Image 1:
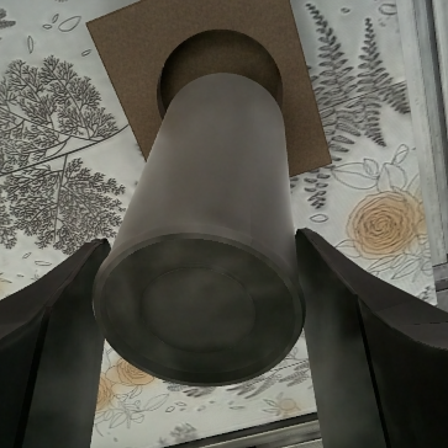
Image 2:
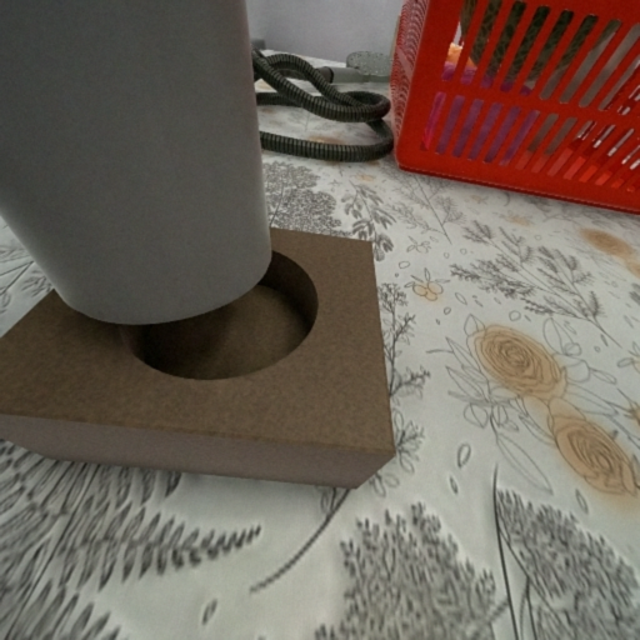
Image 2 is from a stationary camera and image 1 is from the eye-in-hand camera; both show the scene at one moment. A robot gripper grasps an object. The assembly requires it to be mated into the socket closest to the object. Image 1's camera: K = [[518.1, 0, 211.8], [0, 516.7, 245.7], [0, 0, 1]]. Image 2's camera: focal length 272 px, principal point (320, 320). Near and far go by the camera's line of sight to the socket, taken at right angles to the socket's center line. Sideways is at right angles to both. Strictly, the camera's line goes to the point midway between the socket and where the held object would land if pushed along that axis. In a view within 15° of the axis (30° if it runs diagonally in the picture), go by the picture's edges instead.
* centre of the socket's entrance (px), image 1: (219, 97)
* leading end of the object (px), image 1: (223, 131)
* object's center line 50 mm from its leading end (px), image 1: (215, 190)
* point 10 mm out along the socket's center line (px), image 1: (220, 102)
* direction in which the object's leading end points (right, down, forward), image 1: [0.08, -0.58, 0.81]
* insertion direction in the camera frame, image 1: [-0.01, -0.46, 0.89]
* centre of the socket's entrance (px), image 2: (226, 296)
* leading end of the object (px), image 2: (178, 264)
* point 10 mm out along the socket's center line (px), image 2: (220, 268)
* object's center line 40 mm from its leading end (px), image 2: (105, 60)
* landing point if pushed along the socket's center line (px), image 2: (185, 284)
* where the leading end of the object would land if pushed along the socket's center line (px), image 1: (223, 127)

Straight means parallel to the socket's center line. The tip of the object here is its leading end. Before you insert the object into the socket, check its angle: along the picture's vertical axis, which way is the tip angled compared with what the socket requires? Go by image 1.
Up

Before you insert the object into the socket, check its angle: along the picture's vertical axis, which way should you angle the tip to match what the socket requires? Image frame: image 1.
Down

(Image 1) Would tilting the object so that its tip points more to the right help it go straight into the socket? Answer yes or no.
no

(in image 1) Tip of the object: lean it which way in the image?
Left

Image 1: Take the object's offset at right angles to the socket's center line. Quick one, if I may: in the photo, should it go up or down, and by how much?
Up, 12.8 mm

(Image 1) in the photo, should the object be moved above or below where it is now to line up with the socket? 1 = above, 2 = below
1
